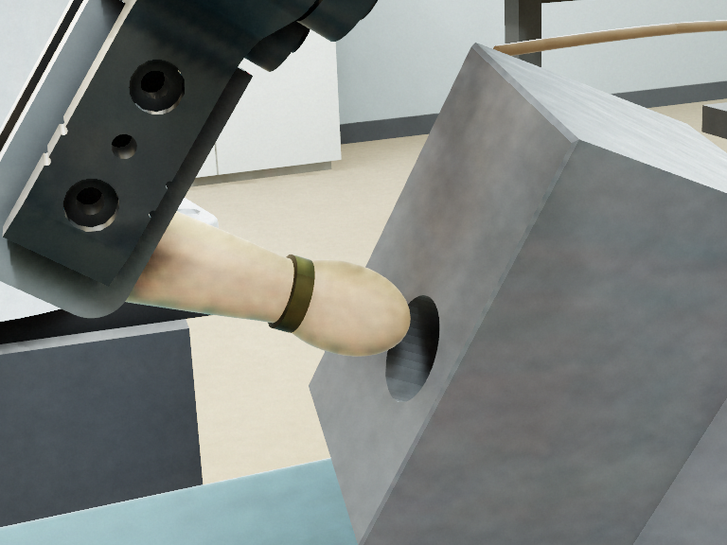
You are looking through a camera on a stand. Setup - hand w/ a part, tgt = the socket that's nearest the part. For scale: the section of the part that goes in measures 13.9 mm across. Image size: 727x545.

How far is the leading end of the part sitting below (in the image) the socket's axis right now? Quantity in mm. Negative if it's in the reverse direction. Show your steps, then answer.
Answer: Leading end at (405, 325), socket at (411, 348)
Gap along the axis ≈ 1.4 mm
Pushed straight in, it lands at (413, 327)
Its miss has a component of 20.6 px toward the top of the picture
Scale that way ≈ 6.58 px/mm
Offset = 20.6 / 6.58 = 3.1 mm
Answer: -3.1
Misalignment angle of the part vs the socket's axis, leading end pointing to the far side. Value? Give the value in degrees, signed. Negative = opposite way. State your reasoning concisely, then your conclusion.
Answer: If it were straight, the part would be seen about 65° from end-on
It's seen about 65° from end-on
Its tail end leans 65 - 65 = 0°
Answer: 0
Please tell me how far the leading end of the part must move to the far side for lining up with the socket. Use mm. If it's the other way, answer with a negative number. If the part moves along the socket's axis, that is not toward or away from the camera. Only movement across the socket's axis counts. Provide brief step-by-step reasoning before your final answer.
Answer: Leading end at (405, 325), socket at (411, 348)
Gap along the axis ≈ 1.4 mm
Pushed straight in, it lands at (413, 327)
Its miss has a component of 2.9 px to the far side
Scale that way ≈ 2.88 px/mm
Offset = 2.9 / 2.88 = 1.0 mm
Answer: -1.0
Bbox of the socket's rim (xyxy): [385, 295, 439, 402]
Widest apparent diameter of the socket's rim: 110 px
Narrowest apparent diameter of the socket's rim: 48 px
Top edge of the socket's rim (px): (425, 295)
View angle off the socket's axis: 64 degrees
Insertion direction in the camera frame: [0.90, 0.28, 0.33]
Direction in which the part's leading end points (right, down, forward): [0.90, 0.28, 0.32]
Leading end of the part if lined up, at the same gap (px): (403, 346)
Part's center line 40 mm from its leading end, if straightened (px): (157, 256)
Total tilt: 1 degree
